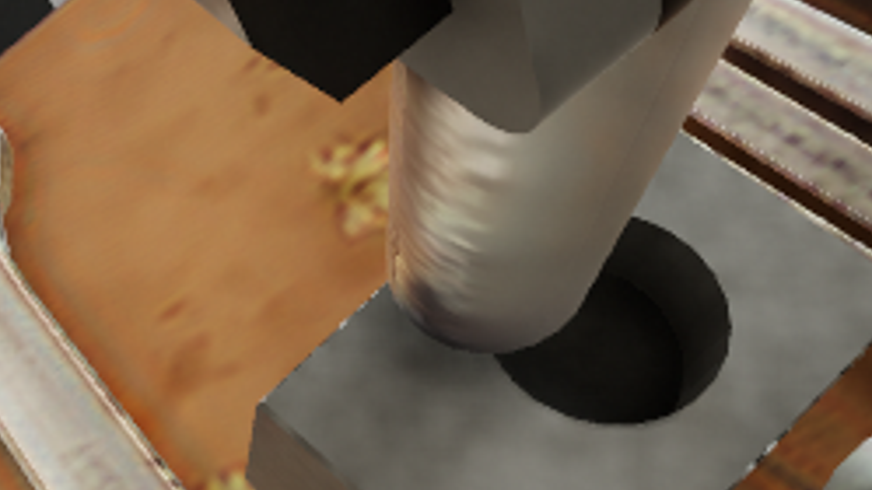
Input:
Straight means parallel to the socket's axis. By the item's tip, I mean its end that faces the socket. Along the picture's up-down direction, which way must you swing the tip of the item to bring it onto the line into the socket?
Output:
Downward
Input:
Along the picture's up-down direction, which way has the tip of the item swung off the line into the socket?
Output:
Upward
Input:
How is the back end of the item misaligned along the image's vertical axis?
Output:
Tilted down
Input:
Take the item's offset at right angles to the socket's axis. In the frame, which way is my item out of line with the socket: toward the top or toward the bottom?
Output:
top
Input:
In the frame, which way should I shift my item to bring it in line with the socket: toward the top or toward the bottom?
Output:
bottom
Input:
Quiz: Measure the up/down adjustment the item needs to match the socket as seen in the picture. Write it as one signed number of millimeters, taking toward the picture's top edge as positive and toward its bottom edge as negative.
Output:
-5.3 mm
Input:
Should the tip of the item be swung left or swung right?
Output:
It should be swung left.
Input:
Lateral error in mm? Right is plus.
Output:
-11.4 mm
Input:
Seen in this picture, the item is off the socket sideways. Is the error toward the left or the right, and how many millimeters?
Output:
Toward the left, 11.4 mm
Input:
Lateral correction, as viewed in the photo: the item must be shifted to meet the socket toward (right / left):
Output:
Right
